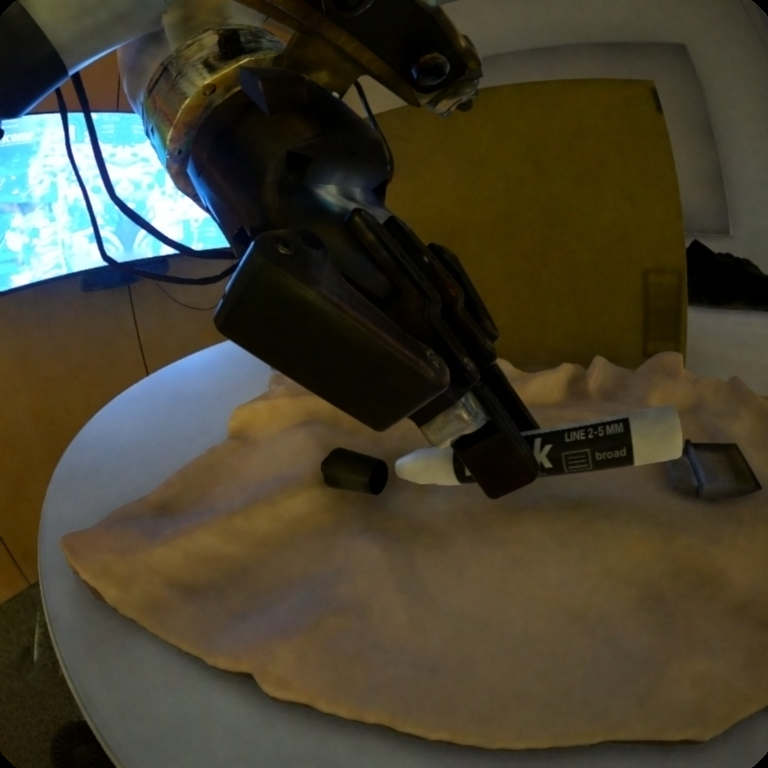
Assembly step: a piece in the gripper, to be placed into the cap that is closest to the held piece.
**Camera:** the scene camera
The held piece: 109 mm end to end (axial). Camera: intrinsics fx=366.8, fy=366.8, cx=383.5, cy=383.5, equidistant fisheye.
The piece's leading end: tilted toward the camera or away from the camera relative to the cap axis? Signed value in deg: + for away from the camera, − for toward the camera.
8
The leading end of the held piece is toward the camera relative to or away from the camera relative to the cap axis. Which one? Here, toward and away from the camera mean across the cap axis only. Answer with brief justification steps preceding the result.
Leading end at x=400, y=468, cap at x=378, y=477
Gap along the axis ≈ 6.6 mm
Pushed straight in, it lands at x=387, y=465
Its miss has a component of 5.6 px away from the camera
Scale that way ≈ 1.16 px/mm
Offset = 5.6 / 1.16 = 4.8 mm
Final answer: away
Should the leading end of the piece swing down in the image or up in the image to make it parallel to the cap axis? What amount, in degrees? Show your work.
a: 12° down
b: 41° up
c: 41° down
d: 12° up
Leading end at x=400, y=468
50 mm back along its center line: x=515, y=456
If it were straight, that would be at x=517, y=487
The difference has a component of 29.4 px up in the image
At about 2.71 px/mm, that's 29.4 / 2.71 = 10.8 mm
Its rear end leans asin(10.8 / 50) = 12° that way, so its leading end points down in the image
Final answer: d
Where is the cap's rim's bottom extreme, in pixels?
x=375, y=494
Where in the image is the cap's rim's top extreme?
x=382, y=460
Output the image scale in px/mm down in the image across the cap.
2.4
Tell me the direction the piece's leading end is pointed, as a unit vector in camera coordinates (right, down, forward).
[-0.81, 0.19, 0.56]
